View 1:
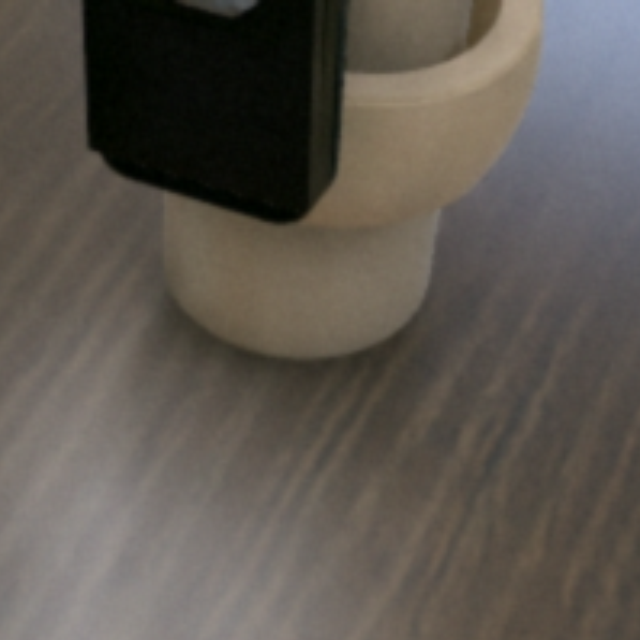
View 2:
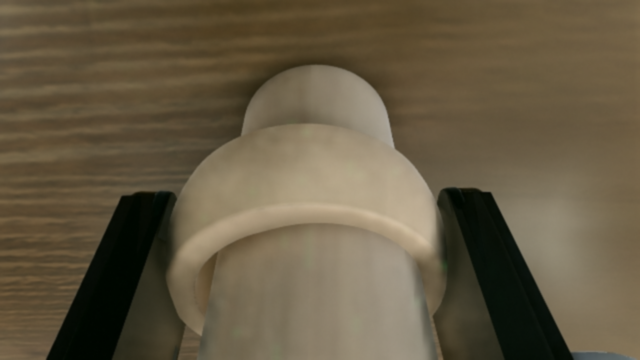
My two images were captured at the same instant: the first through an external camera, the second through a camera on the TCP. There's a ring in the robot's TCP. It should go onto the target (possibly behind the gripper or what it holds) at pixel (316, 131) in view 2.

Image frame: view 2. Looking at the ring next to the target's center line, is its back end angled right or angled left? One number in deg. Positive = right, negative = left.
1
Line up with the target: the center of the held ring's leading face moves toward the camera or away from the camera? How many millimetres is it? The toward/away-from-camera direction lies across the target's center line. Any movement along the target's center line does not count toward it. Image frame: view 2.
Toward, 0.4 mm
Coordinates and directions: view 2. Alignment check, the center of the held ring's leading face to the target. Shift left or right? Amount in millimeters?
Right, 1.7 mm
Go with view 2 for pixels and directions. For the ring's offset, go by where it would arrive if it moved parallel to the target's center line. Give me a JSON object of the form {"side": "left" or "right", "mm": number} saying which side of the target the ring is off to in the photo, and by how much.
{"side": "left", "mm": 1.7}
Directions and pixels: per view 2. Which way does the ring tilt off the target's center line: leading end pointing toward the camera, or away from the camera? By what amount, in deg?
Toward, 6 degrees
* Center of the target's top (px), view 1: [297, 261]
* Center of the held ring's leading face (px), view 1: [308, 87]
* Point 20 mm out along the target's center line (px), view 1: [309, 119]
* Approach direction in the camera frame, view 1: [-0.09, 0.65, 0.75]
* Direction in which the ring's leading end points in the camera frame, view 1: [-0.20, 0.62, 0.76]
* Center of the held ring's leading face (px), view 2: [306, 216]
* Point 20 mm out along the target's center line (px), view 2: [316, 194]
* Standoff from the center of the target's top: 25.4 mm
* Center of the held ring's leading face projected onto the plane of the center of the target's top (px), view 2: [308, 132]
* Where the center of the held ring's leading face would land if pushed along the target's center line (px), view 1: [293, 272]
